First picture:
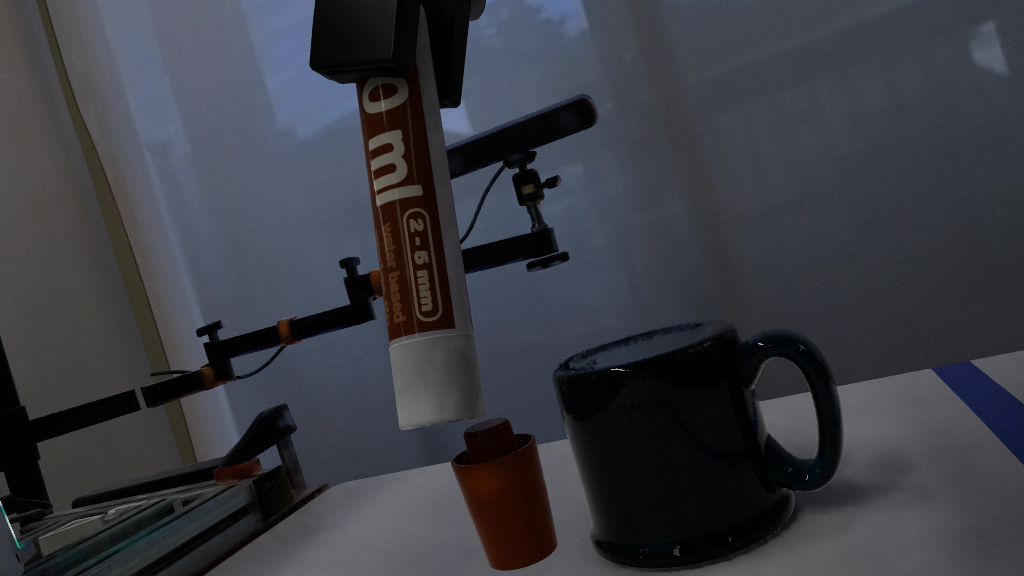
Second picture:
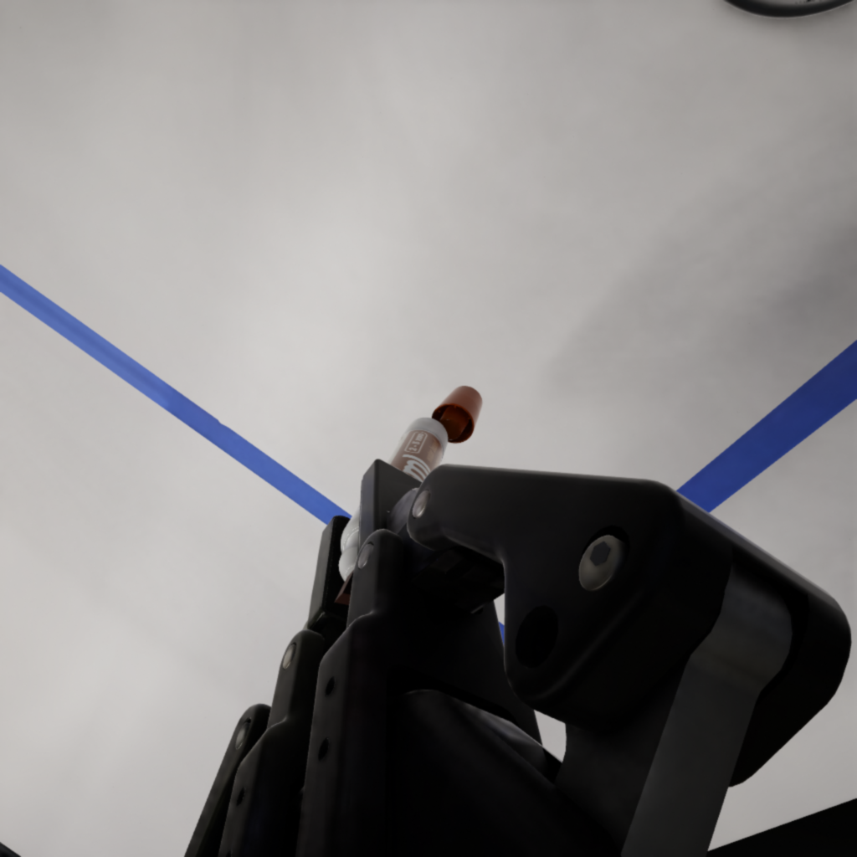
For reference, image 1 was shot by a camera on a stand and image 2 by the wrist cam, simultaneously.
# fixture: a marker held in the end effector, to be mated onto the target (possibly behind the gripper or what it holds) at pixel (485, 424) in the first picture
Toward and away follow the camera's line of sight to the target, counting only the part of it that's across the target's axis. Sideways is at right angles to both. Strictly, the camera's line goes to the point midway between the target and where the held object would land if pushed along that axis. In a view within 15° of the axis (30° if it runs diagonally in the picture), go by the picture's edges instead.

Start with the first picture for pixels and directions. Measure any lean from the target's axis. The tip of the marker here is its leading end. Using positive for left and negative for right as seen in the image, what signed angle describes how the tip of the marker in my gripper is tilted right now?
8°

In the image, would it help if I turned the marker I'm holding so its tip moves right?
Yes

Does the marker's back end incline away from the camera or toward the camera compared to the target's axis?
away

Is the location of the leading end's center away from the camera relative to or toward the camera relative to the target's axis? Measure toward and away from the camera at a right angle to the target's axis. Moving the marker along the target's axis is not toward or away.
toward

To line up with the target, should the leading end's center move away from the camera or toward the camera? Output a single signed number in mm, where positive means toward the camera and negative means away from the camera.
-4.0

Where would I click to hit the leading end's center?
(443, 423)

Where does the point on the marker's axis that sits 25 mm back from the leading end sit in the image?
(426, 301)

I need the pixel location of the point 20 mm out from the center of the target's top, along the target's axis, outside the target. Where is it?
(457, 331)

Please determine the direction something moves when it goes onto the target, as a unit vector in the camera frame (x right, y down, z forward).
[0.28, 0.96, 0.03]

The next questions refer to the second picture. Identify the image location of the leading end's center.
(426, 438)

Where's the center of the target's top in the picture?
(448, 429)

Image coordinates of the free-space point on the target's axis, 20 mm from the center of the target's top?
(434, 453)

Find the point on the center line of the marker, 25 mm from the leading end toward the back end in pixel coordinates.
(416, 459)

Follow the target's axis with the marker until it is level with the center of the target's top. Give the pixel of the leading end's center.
(429, 433)

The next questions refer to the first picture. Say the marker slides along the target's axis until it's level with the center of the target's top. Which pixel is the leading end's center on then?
(449, 440)

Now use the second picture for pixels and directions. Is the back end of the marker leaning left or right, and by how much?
Right, 3°

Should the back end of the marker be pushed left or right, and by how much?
Left, 3°
